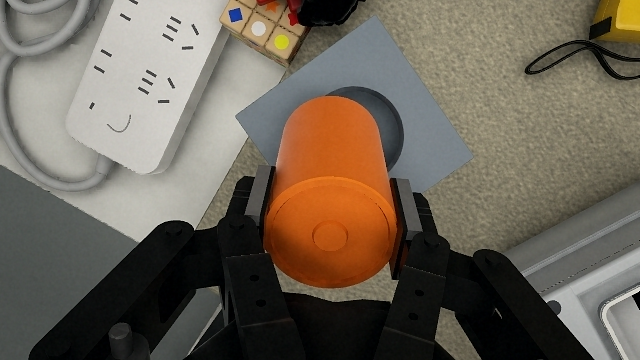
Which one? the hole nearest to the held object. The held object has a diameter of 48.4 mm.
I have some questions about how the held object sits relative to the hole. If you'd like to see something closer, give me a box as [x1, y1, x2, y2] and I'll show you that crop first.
[190, 10, 500, 320]
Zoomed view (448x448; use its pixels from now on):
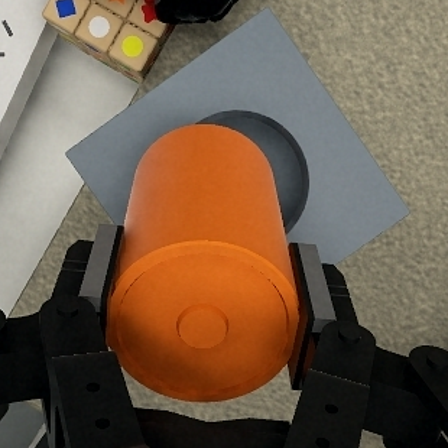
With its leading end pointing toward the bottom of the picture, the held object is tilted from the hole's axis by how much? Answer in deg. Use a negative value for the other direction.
-25
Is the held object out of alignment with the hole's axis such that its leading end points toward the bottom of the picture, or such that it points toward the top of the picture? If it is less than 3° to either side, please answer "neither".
up
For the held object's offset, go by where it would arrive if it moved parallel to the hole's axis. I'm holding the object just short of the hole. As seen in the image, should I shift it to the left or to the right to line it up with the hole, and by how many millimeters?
To the right, 12 mm
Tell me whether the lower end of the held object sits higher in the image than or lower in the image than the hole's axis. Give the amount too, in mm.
3 mm lower
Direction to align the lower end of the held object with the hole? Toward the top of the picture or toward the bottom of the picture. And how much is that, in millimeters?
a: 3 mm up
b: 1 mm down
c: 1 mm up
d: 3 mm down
a
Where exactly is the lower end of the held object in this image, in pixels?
(203, 190)
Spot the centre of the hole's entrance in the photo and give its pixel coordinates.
(236, 182)
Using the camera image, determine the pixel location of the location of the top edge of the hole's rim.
(237, 109)
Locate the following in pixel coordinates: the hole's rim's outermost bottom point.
(236, 254)
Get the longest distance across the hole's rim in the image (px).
145
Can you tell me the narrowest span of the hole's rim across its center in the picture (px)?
141
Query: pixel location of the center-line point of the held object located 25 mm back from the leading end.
(203, 224)
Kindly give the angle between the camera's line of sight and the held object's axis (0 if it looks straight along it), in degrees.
25
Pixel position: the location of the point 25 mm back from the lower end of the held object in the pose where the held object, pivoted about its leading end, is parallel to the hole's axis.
(203, 189)
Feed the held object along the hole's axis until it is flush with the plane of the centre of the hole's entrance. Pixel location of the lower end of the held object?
(204, 191)
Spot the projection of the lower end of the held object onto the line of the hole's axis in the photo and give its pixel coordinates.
(238, 181)
